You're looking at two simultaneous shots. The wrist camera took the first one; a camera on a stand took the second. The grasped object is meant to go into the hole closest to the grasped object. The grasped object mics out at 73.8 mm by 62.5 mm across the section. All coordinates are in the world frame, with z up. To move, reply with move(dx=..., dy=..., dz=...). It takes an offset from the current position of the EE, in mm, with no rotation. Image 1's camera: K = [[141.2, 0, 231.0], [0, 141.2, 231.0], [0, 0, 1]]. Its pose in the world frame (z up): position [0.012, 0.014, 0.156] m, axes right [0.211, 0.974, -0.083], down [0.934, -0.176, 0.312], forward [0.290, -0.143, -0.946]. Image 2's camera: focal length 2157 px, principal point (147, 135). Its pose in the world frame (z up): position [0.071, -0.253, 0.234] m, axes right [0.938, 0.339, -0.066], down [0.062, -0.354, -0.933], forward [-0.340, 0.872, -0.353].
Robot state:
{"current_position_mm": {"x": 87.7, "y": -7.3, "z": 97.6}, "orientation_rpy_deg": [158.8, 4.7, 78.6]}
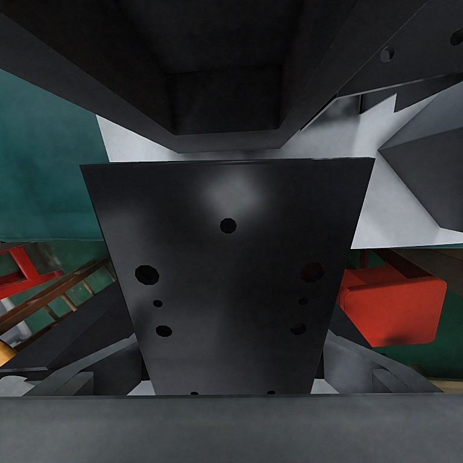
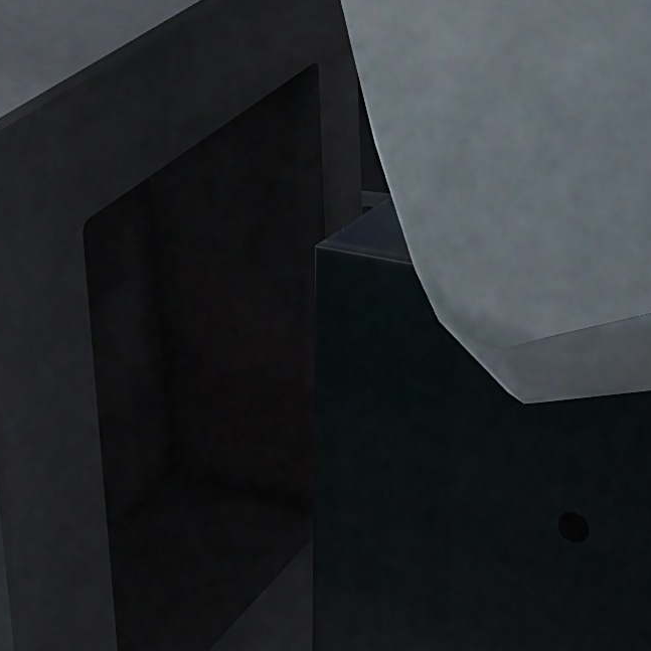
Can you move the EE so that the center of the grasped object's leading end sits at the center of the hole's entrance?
move(dx=-27.0, dy=-0.4, dz=3.2)
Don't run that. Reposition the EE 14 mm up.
move(dx=0.0, dy=0.0, dz=14.0)
